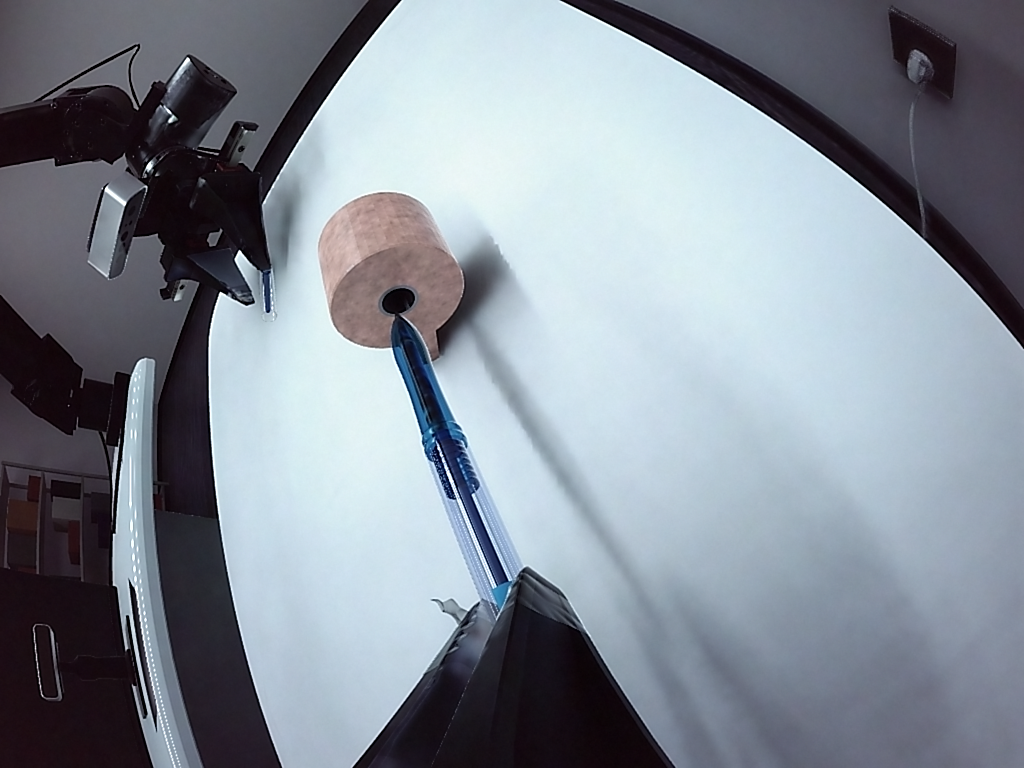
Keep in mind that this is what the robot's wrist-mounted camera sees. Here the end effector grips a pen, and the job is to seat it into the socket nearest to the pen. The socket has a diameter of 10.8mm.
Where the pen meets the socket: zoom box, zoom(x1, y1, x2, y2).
zoom(330, 270, 450, 390)
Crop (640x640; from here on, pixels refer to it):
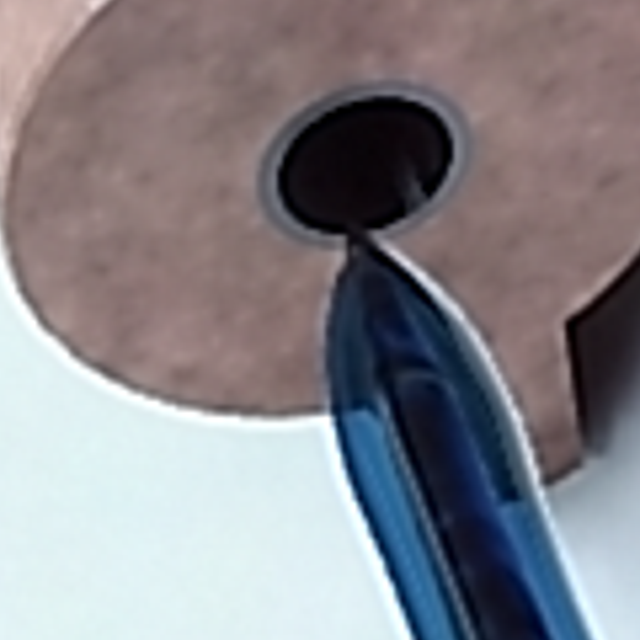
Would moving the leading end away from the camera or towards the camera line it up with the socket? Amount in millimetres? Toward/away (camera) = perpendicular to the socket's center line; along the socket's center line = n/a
2 mm towards
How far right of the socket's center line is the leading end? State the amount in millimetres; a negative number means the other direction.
-2
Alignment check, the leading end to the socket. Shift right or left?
Right
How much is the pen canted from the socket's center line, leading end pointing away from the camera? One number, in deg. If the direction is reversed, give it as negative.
9
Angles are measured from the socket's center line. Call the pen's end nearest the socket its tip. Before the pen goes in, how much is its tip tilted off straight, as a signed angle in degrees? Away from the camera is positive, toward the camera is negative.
+9°
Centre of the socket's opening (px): [365, 167]
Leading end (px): [351, 223]
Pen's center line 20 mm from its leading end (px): [427, 435]
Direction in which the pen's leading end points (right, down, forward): [-0.38, -0.67, 0.63]
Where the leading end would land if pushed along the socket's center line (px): [343, 200]
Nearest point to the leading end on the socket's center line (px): [374, 190]
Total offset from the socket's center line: 3 mm
